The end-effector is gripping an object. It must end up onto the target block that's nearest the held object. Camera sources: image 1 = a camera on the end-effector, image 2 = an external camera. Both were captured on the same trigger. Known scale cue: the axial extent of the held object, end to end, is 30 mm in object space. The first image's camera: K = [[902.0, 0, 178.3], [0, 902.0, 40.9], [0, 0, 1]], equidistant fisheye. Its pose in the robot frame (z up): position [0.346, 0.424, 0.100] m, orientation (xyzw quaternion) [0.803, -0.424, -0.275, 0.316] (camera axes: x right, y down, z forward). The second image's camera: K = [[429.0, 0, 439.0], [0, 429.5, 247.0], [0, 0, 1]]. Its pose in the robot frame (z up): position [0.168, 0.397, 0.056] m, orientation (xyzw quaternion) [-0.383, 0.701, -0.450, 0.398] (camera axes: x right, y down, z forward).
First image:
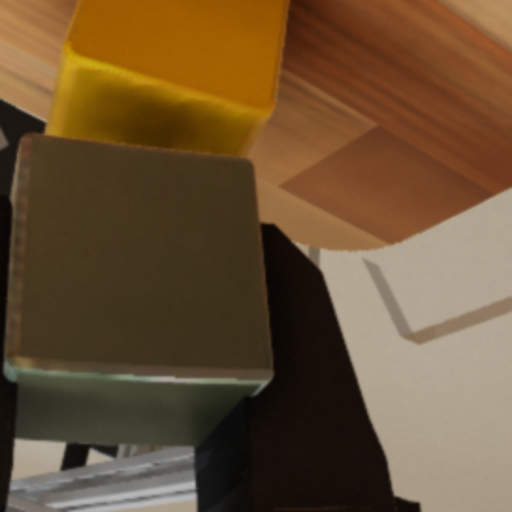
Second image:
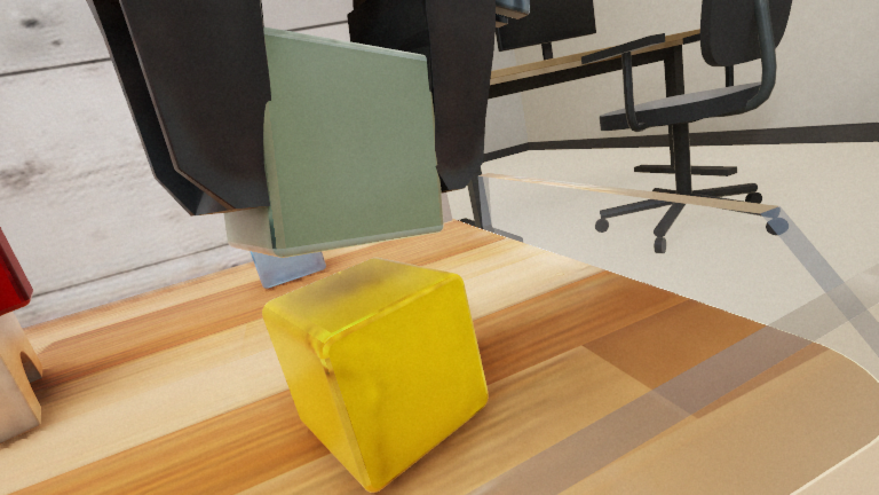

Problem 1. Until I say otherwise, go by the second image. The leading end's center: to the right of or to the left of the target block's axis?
Left
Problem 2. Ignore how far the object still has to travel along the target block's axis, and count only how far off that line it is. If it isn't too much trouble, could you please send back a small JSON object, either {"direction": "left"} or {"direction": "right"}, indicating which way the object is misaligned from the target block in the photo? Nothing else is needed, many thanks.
{"direction": "left"}
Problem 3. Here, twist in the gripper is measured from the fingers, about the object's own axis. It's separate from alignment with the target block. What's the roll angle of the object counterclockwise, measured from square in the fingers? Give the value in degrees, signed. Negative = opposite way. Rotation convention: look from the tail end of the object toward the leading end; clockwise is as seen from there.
-1
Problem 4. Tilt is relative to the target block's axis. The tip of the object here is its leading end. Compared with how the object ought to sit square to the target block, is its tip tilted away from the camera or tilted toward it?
Toward it
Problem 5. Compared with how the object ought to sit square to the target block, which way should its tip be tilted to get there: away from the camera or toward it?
Away from the camera
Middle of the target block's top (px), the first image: [144, 146]
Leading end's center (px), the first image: [118, 200]
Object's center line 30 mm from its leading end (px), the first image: [121, 414]
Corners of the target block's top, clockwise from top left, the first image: [62, 55], [271, 117], [211, 220], [37, 170]
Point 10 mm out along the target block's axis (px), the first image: [129, 206]
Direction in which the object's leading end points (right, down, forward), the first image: [-0.04, -0.76, 0.65]
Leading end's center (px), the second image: [333, 241]
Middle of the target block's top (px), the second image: [355, 287]
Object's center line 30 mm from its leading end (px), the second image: [315, 69]
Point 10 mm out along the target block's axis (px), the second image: [341, 237]
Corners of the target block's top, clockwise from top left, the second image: [258, 303], [377, 253], [461, 270], [320, 342]
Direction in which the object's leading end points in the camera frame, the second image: [0.07, 0.99, 0.12]
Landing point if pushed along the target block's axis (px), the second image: [347, 290]
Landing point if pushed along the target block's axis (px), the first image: [133, 142]
